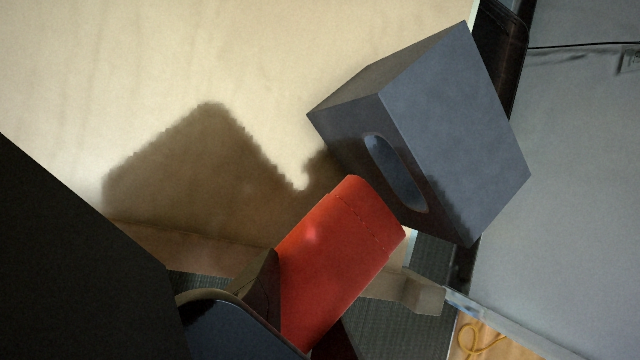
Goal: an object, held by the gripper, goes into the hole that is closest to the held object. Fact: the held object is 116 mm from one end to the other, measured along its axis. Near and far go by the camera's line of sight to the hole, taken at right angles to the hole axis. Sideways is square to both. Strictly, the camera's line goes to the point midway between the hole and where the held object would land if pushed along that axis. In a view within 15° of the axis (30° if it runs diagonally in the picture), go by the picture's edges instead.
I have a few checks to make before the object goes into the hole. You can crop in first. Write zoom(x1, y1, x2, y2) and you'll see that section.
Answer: zoom(240, 70, 530, 360)
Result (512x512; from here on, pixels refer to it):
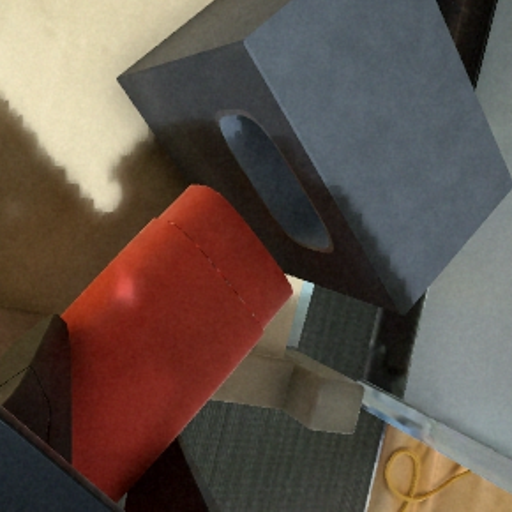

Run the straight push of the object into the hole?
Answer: No. Tilt the object's tail end 3.0° toward the top of the picture, pivoting on its leading end. Shift the object 4.7 mm toward the top of the picture and 10.4 mm toward the viewer. Then slide it straight in.

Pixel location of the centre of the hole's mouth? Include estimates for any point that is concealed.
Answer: (274, 184)

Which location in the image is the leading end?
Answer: (243, 239)

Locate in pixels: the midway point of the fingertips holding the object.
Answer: (98, 384)

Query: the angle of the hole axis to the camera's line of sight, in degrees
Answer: 64.0°

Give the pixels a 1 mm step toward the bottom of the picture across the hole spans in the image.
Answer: 4.0

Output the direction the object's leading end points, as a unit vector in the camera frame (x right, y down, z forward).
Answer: [0.69, -0.68, 0.26]

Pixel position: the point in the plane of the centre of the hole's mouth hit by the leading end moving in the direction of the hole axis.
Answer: (274, 208)
